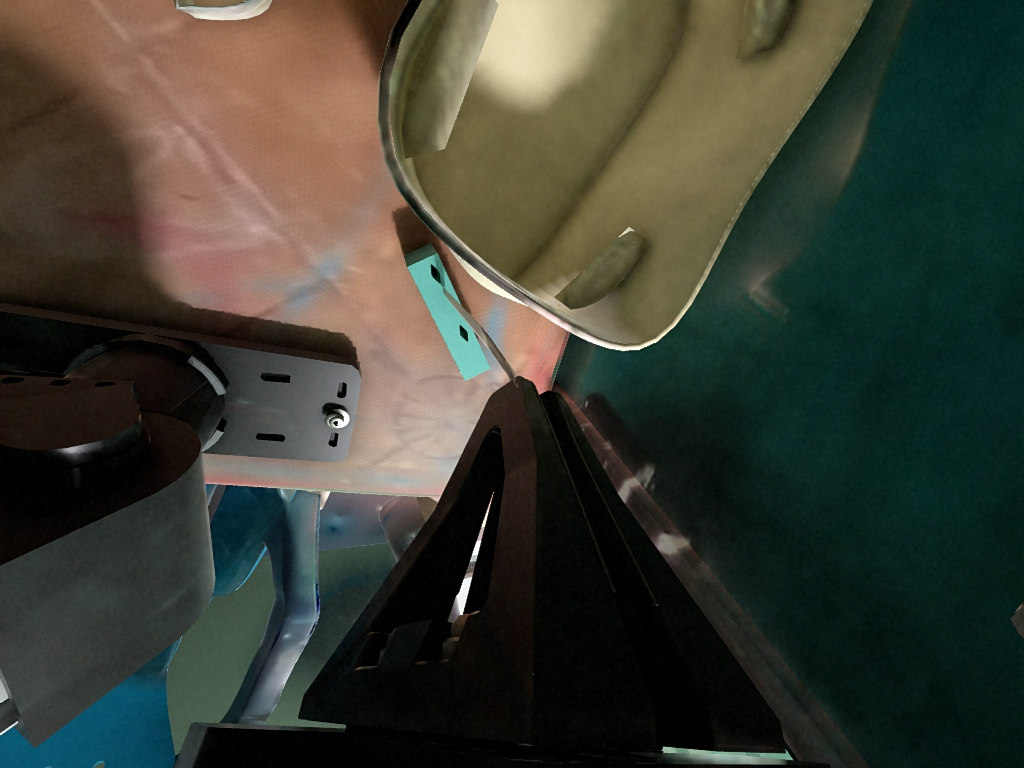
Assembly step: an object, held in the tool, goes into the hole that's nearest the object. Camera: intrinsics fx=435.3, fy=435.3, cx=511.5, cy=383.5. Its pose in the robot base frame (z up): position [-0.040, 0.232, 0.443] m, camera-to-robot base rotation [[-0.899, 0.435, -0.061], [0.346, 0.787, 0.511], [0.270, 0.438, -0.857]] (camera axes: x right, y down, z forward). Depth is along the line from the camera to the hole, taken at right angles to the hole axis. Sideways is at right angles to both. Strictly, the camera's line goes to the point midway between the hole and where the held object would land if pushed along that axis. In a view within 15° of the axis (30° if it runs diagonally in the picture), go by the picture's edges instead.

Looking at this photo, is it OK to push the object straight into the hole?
No. Tilt the object's back end 2 degrees left and 3 degrees away from the camera, pivoting on its leading end. Move the object 9.7 mm toward the camera. Then guide it straight in.
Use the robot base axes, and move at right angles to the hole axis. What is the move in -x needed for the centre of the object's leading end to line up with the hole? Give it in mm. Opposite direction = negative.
-0.3
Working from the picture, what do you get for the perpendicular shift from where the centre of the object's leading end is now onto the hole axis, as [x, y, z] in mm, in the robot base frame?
[0.3, -9.7, 0.0]
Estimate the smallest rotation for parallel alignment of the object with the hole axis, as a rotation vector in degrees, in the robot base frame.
[-4, 2, 0]
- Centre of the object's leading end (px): [445, 292]
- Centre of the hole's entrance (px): [435, 274]
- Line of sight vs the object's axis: 13 degrees
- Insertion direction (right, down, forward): [-0.27, -0.44, 0.86]
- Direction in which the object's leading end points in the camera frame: [-0.28, -0.37, 0.89]
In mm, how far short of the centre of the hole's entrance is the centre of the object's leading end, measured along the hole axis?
Can't tell exactly from nearly end-on: roughly 0 to 16 mm. A side view would settle it.
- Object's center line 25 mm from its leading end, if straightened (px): [452, 305]
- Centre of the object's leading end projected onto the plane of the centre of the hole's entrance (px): [444, 290]
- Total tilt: 4 degrees
